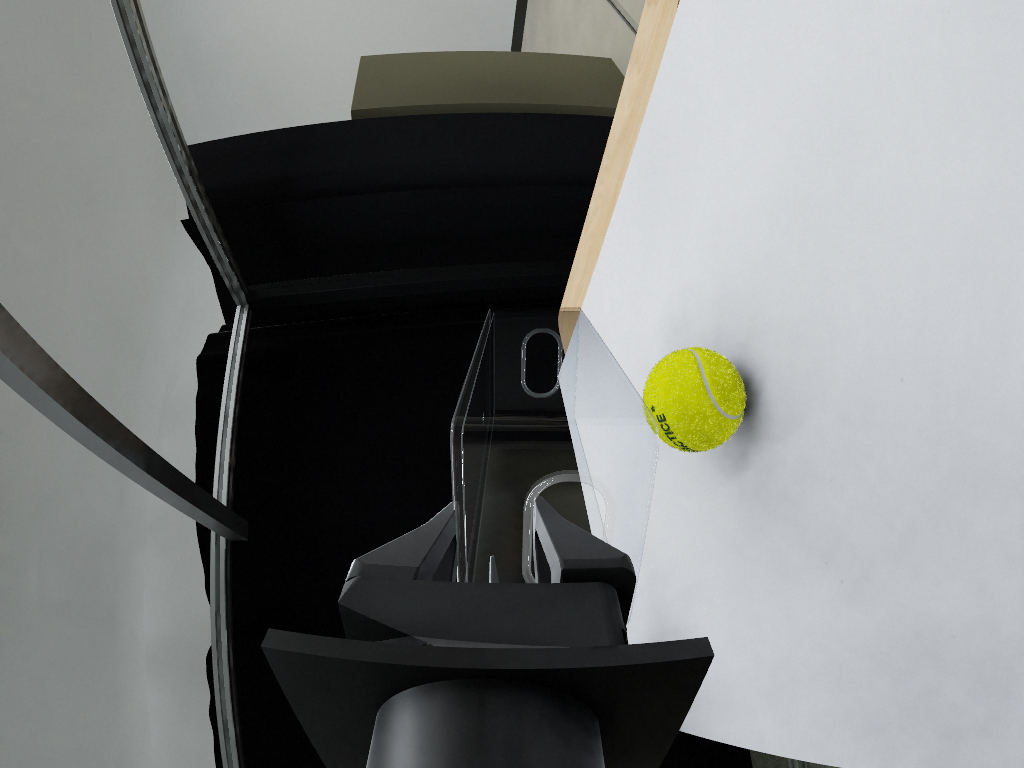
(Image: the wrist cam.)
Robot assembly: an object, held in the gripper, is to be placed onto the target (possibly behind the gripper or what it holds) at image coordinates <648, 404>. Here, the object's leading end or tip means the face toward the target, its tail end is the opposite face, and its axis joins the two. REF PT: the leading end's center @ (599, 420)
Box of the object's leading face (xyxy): [574, 305, 662, 631]
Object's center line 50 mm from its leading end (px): (516, 419)
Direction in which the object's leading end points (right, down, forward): [1.00, 0.02, -0.01]
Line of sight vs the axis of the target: 66°
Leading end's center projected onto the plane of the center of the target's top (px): (644, 415)
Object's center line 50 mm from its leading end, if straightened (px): (518, 428)
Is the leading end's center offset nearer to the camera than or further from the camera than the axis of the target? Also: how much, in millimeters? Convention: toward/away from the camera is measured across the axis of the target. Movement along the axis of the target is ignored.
Further, 8 mm
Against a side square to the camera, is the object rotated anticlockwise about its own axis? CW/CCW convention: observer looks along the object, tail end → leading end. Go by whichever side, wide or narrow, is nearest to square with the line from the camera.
No
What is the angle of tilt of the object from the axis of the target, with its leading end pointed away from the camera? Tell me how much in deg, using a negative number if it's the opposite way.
-9
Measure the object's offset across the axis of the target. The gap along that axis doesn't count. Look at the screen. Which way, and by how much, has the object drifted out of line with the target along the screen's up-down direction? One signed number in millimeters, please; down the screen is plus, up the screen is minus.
+6 mm
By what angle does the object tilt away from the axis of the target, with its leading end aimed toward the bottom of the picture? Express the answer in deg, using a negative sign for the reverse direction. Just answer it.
7
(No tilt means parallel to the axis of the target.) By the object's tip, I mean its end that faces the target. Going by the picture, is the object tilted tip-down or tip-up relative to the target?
tip-down
